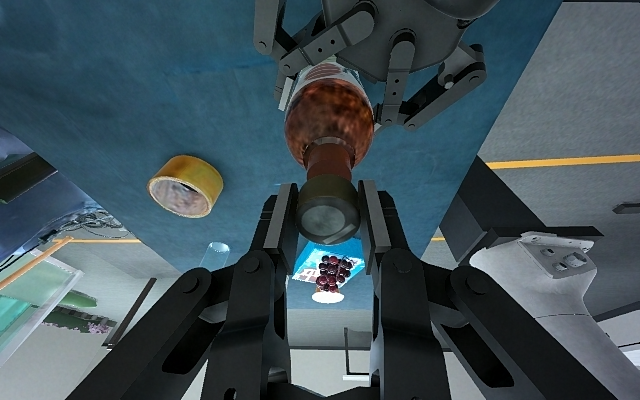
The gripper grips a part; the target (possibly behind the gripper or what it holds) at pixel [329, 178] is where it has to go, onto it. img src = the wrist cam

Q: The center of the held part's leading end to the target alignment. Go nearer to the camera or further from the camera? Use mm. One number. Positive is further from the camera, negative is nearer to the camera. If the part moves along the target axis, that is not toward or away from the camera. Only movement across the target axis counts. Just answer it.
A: -3

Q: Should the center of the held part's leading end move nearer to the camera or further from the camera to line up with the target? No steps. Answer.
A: nearer

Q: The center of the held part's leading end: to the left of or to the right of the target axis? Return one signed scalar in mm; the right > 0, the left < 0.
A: -1

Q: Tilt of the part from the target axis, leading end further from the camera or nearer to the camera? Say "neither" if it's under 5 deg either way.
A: further

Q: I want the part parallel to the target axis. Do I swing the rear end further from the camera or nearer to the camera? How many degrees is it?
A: further, 10 deg

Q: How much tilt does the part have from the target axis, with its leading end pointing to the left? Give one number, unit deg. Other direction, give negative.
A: -1

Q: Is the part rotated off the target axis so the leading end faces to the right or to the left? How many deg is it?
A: right, 1 deg
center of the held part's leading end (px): (328, 200)
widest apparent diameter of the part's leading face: 60 px
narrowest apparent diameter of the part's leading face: 49 px
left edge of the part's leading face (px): (298, 200)
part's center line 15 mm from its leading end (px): (327, 219)
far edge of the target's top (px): (329, 194)
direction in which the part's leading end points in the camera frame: [0.04, -0.57, 0.82]
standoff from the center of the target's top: 15 mm
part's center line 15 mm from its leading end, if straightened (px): (328, 223)
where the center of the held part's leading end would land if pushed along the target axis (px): (328, 182)
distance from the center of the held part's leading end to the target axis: 3 mm
